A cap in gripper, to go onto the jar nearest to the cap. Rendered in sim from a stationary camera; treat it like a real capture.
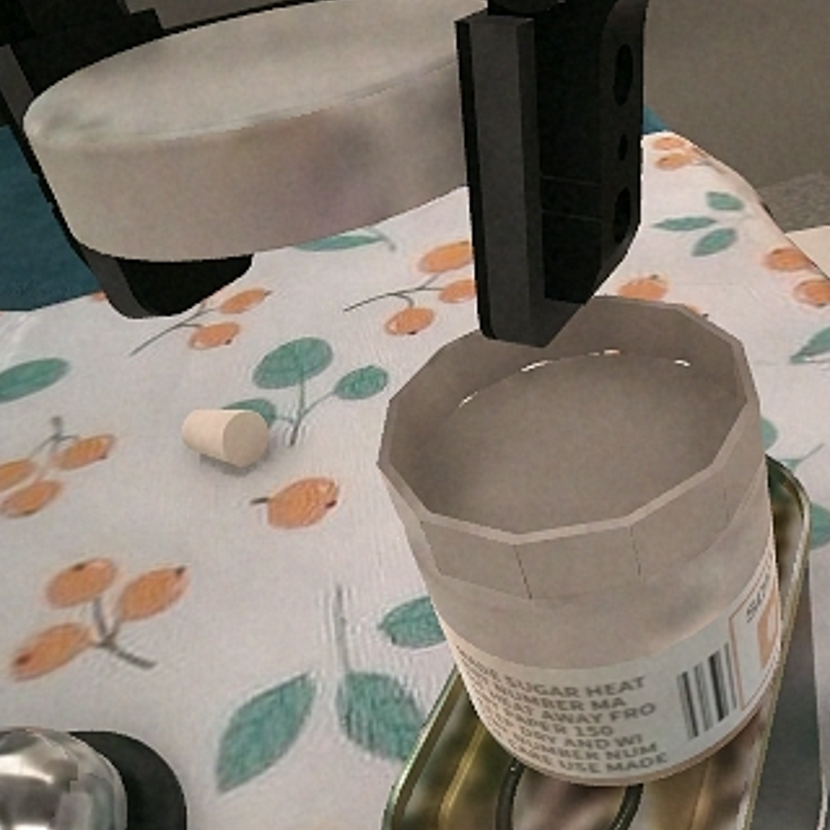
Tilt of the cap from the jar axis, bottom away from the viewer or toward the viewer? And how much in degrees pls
toward, 3°

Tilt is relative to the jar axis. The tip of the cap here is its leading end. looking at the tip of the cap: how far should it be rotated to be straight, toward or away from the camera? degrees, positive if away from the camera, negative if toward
+3°

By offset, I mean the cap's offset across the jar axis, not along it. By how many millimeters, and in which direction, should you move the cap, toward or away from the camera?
22 mm toward the camera

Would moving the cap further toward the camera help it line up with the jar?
Yes

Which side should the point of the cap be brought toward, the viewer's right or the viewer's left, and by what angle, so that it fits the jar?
The viewer's right, 2°

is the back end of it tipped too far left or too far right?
right

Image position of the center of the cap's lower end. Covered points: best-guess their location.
(308, 157)

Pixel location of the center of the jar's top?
(565, 400)

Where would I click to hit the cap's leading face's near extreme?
(314, 242)

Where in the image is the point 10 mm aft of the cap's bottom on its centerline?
(281, 76)

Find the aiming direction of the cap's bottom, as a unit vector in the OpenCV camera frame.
[0.13, 0.83, 0.54]

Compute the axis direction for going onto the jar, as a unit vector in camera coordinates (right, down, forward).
[0.14, 0.79, 0.60]

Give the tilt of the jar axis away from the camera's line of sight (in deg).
53°

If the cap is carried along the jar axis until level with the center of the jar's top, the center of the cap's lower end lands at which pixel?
(382, 356)
